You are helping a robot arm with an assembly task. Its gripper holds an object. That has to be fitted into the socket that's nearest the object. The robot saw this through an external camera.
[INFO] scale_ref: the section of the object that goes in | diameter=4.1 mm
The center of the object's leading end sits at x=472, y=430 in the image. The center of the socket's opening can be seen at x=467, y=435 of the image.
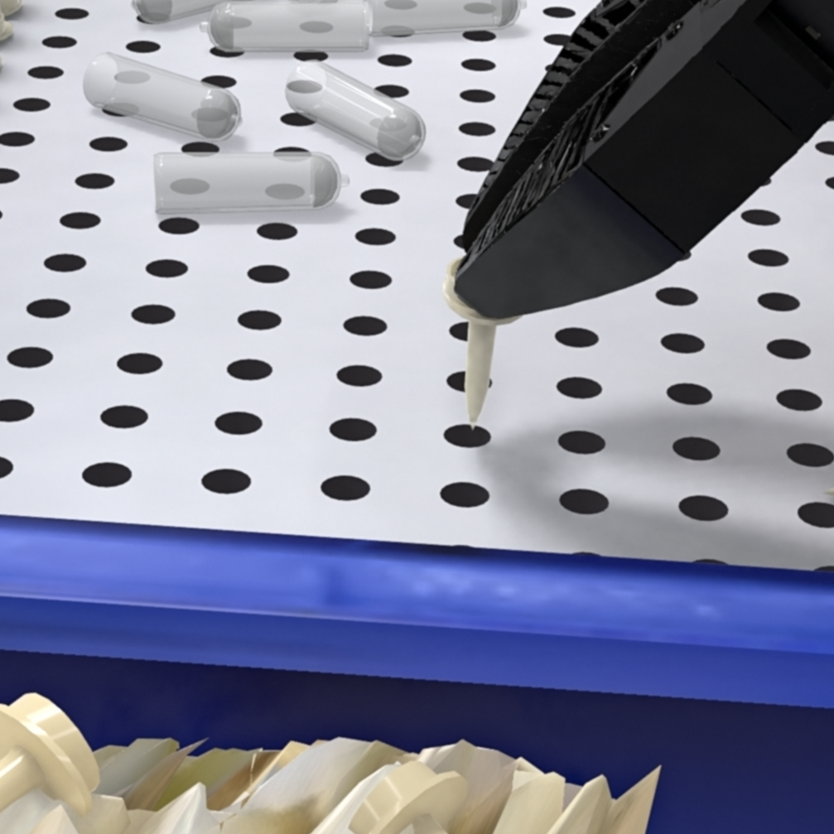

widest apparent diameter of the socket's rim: 48 px
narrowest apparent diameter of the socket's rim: 23 px
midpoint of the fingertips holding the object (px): x=471, y=278
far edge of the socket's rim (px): x=468, y=424
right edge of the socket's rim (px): x=491, y=437
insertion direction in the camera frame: [-0.04, 0.87, 0.49]
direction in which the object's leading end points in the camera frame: [-0.07, 0.85, 0.53]
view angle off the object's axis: 58°
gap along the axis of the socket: 2.8 mm
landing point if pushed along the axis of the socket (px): x=471, y=442
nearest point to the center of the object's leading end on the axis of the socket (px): x=468, y=424
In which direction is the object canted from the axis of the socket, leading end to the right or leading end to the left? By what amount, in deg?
2° left
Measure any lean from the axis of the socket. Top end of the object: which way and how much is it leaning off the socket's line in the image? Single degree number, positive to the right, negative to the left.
2°
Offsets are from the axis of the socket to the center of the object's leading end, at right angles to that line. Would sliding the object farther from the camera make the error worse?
No
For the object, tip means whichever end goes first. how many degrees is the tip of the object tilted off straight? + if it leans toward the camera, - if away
-3°
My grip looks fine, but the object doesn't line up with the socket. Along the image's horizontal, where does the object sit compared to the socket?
To the right of it.
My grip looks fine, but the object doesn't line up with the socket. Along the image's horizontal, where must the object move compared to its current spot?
To the left of it.
